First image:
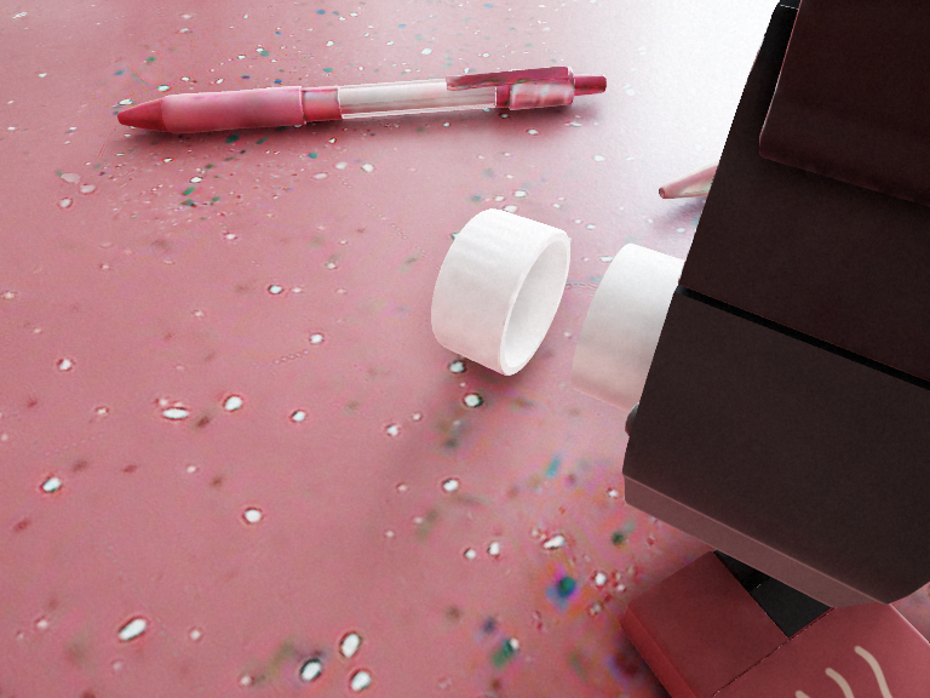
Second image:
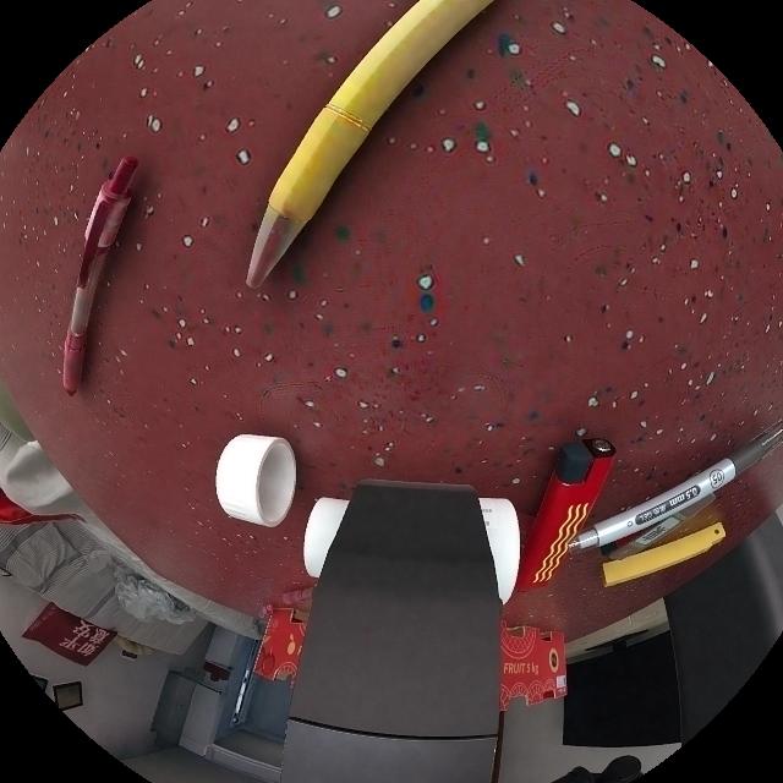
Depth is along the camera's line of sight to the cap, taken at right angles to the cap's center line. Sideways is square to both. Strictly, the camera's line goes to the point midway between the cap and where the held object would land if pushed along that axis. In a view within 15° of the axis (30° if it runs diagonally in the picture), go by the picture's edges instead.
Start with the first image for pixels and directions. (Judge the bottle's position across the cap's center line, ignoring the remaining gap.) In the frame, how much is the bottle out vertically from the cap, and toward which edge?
2.2 mm, toward the top edge
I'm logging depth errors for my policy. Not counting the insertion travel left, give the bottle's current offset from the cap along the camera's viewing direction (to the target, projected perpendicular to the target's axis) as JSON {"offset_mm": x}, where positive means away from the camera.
{"offset_mm": -15.3}
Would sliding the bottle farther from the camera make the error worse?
No
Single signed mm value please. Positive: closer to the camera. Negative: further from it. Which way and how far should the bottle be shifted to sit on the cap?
-15.3
